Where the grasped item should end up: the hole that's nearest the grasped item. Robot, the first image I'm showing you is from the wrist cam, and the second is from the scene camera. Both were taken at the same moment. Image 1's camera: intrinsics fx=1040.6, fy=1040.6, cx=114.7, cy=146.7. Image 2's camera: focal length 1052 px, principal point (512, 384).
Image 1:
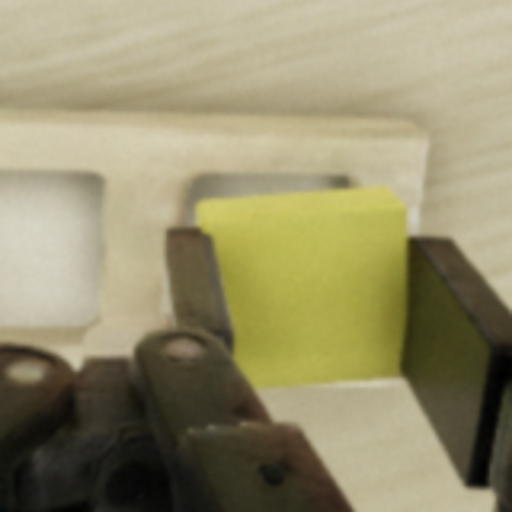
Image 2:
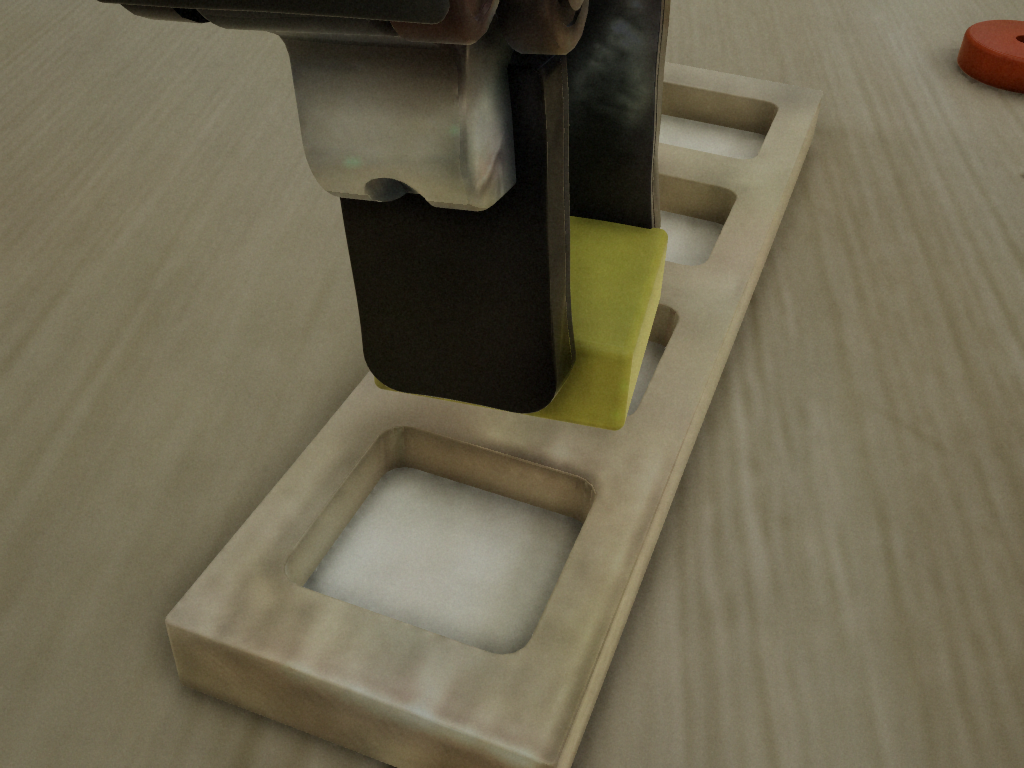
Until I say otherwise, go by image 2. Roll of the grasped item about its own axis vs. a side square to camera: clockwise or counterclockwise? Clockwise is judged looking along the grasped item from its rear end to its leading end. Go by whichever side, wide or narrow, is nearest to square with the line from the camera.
clockwise

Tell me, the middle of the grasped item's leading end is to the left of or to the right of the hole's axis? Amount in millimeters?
right, 9.9 mm

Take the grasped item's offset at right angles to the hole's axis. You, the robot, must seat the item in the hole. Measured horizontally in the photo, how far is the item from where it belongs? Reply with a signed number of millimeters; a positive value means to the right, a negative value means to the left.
+9.9 mm

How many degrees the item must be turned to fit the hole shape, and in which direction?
7° clockwise

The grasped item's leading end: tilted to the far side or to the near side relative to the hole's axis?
near side

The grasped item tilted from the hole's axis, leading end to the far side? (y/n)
no

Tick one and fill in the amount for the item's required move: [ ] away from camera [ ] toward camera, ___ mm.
Toward camera, 1.2 mm

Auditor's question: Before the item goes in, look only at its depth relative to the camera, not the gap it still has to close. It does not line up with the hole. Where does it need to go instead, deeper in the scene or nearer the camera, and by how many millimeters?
Nearer the camera, 1.2 mm

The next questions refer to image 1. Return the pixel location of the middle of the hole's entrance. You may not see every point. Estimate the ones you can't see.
(270, 261)

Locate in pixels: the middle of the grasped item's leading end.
(294, 275)

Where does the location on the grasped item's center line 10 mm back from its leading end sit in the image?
(307, 299)

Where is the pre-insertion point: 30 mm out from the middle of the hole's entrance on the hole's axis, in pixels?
(313, 319)

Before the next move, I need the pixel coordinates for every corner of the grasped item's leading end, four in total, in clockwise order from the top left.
(194, 199), (389, 183), (390, 349), (204, 364)

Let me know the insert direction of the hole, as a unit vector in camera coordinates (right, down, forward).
[-0.10, -0.23, 0.97]

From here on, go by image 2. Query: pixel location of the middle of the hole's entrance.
(447, 526)

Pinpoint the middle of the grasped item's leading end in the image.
(526, 342)

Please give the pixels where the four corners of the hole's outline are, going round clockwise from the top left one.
(390, 419), (604, 483), (519, 662), (272, 575)

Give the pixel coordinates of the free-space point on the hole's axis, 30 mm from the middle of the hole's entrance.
(447, 362)

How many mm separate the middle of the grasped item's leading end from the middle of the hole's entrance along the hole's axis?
32.5 mm

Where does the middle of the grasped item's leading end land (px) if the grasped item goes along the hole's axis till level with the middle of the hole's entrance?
(516, 522)

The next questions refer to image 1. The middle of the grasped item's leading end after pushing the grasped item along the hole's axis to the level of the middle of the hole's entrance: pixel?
(250, 218)
